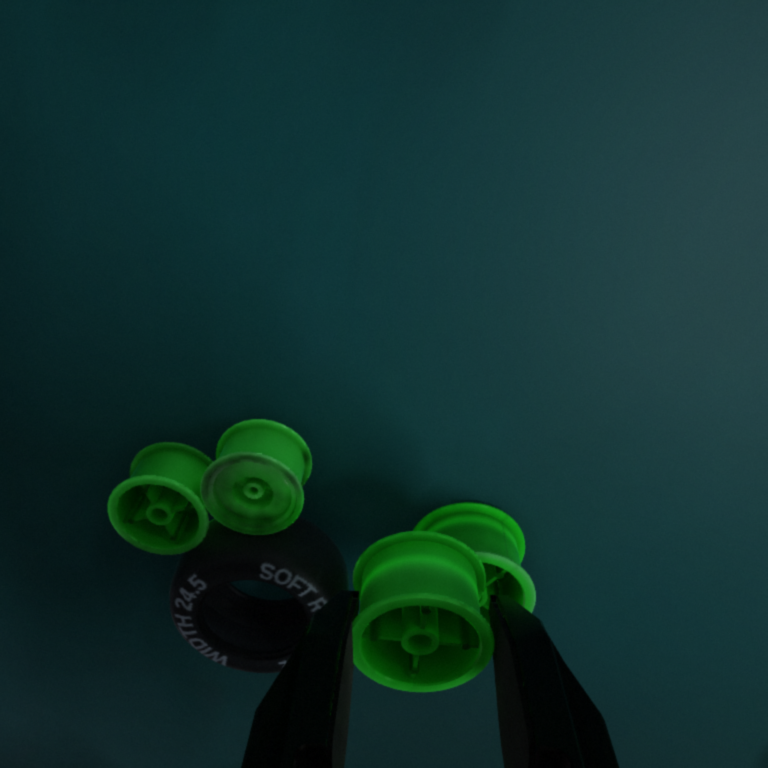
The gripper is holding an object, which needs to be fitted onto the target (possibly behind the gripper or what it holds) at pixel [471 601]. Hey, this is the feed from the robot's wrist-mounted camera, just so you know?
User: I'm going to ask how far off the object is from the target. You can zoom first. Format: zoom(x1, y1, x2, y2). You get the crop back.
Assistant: zoom(140, 330, 560, 750)
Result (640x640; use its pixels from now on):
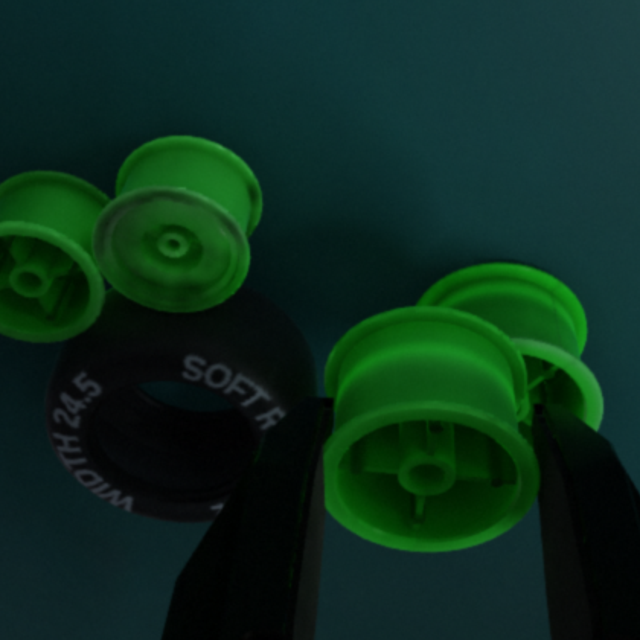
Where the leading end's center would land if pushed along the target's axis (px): (424, 369)
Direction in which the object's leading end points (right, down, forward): [0.03, -0.51, 0.86]
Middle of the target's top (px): (505, 413)
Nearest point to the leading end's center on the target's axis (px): (506, 423)
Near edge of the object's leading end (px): (418, 303)
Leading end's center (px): (425, 379)
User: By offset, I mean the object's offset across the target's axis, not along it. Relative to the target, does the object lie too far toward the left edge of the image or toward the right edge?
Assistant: It lies too far toward the left edge.
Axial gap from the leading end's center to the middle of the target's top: 2.2 mm
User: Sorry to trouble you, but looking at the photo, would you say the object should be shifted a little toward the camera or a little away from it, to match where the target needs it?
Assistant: away
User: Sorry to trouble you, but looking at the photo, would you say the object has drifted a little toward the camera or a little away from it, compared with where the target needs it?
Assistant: toward
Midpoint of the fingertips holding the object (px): (425, 406)
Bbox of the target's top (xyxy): [408, 340, 604, 479]
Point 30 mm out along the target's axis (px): (520, 570)
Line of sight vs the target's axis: 47°
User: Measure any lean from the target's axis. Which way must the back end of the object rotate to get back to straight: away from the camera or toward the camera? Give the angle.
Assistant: Toward the camera, 2°
